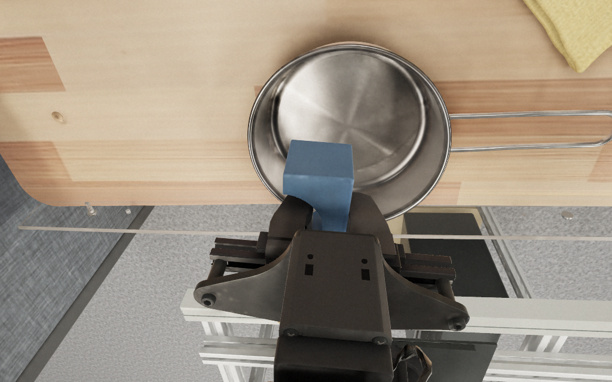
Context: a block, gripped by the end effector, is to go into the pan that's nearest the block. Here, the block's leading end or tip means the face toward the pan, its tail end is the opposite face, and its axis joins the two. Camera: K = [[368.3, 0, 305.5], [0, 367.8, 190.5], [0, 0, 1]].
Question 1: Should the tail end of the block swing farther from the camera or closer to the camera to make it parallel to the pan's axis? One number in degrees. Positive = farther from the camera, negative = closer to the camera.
-1
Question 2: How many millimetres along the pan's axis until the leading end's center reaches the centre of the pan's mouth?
1.8 mm
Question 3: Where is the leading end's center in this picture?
(317, 191)
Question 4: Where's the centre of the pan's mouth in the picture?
(346, 149)
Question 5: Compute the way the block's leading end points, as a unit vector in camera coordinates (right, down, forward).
[0.07, -0.60, 0.80]
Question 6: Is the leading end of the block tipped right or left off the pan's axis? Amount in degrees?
Left, 1°
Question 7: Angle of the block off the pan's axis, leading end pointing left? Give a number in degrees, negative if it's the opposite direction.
1
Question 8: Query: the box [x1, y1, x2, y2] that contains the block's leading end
[288, 138, 352, 235]
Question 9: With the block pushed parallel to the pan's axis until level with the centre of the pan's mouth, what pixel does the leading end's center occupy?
(317, 189)
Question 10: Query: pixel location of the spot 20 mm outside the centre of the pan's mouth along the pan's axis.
(346, 171)
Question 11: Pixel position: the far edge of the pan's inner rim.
(339, 222)
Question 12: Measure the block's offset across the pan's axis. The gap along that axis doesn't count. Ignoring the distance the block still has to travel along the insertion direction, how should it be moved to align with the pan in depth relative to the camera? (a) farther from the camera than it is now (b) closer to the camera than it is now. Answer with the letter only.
b
